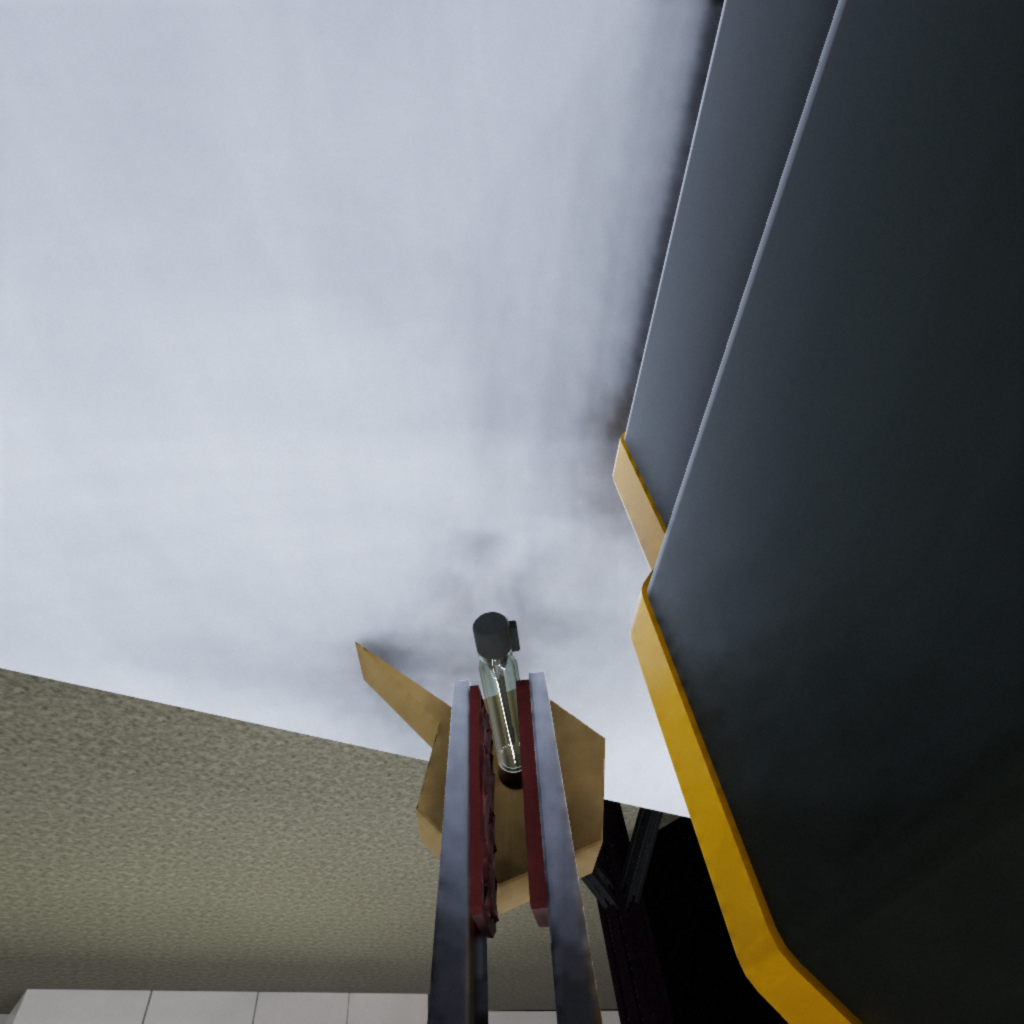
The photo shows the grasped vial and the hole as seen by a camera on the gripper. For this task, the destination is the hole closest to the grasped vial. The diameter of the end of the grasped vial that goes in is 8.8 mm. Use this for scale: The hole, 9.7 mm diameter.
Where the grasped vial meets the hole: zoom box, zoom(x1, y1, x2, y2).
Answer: zoom(420, 650, 600, 830)
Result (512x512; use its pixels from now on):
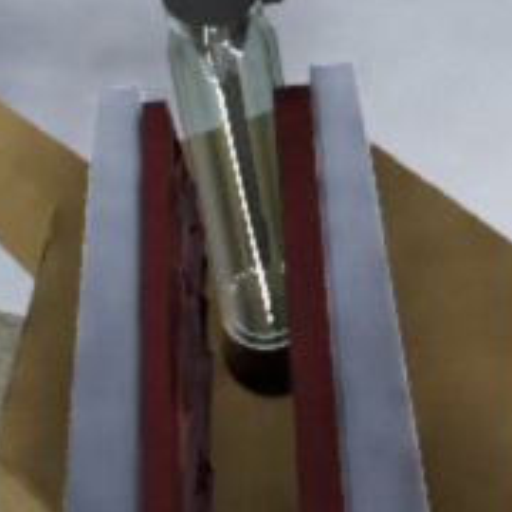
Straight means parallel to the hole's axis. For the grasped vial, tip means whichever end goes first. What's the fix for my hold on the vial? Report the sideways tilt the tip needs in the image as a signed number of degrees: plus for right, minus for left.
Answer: -9°
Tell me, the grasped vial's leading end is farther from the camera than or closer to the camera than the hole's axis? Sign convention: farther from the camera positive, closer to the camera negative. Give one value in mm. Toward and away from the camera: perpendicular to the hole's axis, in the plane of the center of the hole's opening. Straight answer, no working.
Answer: -0.5
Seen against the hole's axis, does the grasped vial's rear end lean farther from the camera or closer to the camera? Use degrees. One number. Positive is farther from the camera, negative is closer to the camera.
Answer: 7
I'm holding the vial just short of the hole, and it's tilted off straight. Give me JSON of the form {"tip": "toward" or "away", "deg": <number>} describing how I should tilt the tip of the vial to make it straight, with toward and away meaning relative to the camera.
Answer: {"tip": "away", "deg": 7}
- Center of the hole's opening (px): (272, 344)
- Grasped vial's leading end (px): (268, 307)
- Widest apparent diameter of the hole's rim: 105 px
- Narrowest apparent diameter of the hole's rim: 102 px
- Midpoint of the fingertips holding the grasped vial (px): (240, 148)
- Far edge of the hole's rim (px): (276, 294)
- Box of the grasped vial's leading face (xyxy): [220, 265, 316, 352]
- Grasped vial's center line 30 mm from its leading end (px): (228, 82)
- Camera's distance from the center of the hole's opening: 16.6 cm
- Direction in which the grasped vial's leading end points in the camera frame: [0.11, 0.84, 0.53]
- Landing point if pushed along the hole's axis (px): (265, 349)
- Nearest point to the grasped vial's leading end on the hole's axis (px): (275, 303)
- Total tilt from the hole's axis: 11°
